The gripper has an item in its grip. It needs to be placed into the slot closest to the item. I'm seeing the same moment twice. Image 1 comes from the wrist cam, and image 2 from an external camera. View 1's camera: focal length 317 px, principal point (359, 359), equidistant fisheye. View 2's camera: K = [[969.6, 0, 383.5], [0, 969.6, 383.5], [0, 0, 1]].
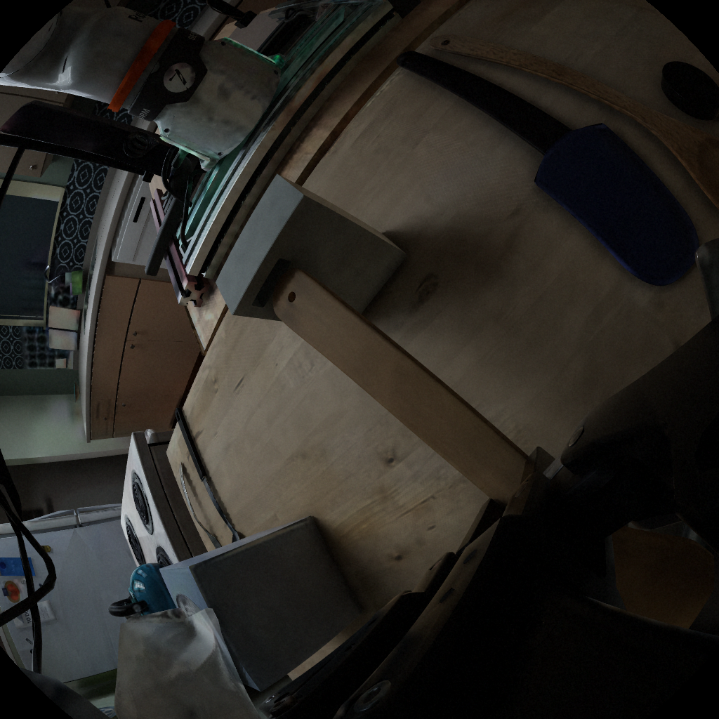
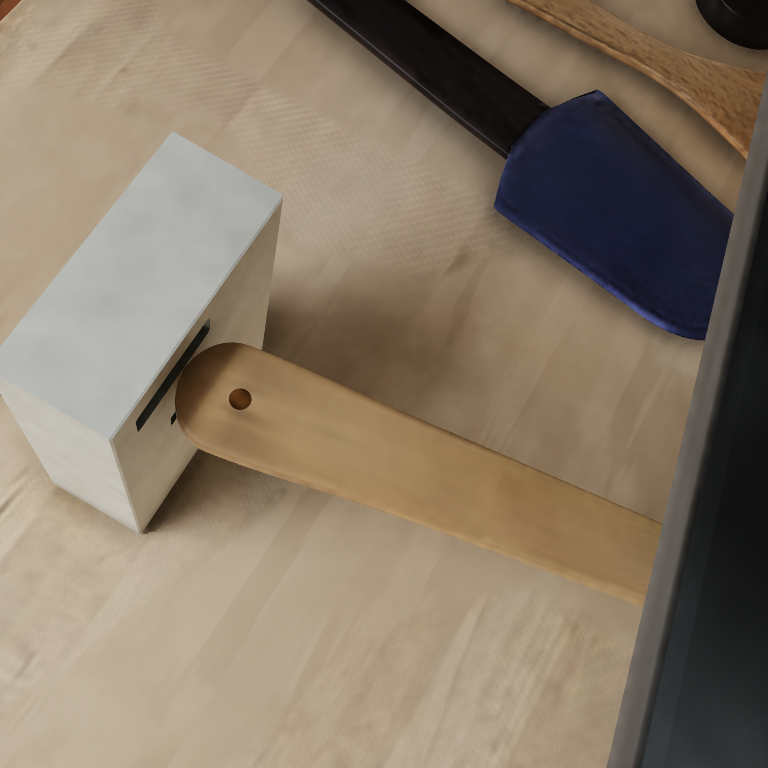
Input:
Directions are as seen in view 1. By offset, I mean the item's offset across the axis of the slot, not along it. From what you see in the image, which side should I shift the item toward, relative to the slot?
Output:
The left
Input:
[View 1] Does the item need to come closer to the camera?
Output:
Yes.
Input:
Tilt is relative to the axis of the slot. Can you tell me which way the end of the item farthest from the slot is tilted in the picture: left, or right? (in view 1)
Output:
Right
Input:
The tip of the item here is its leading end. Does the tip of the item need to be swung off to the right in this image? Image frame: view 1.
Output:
Yes.
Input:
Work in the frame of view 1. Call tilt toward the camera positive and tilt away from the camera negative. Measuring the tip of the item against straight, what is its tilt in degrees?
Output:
-3°
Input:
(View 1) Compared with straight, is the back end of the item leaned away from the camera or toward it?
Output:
Toward the camera
